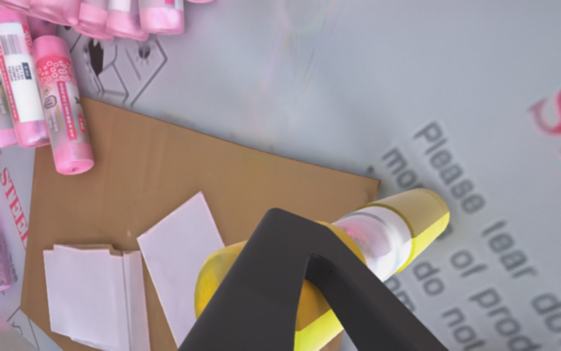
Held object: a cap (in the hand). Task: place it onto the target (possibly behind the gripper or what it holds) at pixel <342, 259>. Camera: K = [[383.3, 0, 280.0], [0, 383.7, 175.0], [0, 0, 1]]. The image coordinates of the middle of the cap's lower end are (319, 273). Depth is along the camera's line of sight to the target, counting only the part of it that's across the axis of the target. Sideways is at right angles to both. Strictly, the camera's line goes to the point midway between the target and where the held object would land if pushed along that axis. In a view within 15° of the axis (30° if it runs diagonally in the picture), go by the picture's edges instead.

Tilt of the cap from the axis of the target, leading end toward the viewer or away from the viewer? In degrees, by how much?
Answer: Toward, 4.0 degrees

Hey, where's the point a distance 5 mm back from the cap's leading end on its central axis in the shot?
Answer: (308, 279)

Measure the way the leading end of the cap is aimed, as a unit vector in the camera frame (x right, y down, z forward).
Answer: [0.59, -0.07, 0.80]

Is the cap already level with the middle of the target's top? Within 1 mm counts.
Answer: No

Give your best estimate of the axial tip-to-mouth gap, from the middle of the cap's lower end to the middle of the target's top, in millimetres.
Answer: 14.0 mm

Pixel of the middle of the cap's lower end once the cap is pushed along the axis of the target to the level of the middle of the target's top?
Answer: (343, 260)

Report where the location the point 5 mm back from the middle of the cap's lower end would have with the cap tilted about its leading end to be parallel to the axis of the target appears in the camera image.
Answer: (310, 279)

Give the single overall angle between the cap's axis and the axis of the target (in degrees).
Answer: 4.1 degrees
